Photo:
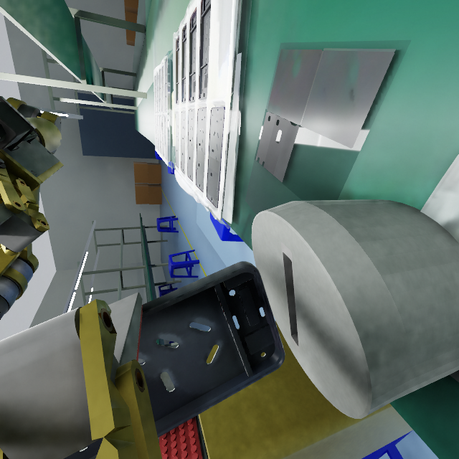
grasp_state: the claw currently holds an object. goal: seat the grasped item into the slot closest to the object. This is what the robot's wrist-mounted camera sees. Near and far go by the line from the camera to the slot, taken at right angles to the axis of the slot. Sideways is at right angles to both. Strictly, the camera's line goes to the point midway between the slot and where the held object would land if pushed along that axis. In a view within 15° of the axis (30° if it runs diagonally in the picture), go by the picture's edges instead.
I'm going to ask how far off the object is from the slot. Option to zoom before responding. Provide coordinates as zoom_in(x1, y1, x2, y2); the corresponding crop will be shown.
zoom_in(100, 170, 350, 420)
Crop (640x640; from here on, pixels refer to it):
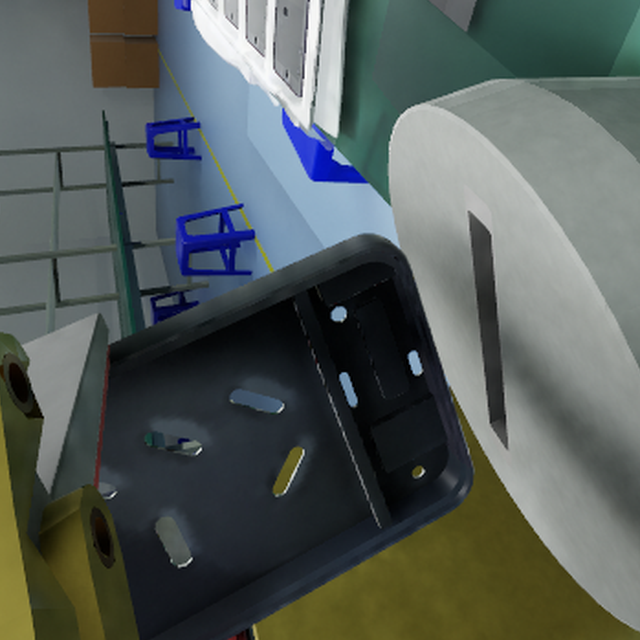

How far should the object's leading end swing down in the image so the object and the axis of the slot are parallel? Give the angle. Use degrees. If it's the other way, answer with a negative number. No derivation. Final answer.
+4

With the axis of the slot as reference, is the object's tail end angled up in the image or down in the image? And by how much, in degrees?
down, 4°

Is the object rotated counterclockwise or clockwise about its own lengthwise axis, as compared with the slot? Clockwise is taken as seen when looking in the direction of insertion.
counterclockwise

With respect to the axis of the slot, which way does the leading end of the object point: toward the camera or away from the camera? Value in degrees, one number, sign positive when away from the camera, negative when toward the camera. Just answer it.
+1

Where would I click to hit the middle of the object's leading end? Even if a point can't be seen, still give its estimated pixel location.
(437, 363)

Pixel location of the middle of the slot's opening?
(490, 343)

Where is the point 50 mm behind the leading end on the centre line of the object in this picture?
(240, 463)

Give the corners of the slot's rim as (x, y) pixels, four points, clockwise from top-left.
(467, 208), (490, 231), (509, 454), (489, 424)

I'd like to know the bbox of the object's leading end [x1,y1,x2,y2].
[391, 235, 480, 482]

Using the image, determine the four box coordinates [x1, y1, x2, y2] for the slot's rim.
[467, 208, 509, 454]

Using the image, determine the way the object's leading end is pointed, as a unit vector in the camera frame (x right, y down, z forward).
[0.90, -0.37, 0.22]

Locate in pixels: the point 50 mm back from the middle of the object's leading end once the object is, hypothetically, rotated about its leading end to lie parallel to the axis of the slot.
(235, 449)

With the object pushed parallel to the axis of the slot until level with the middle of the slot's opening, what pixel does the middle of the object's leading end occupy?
(491, 340)
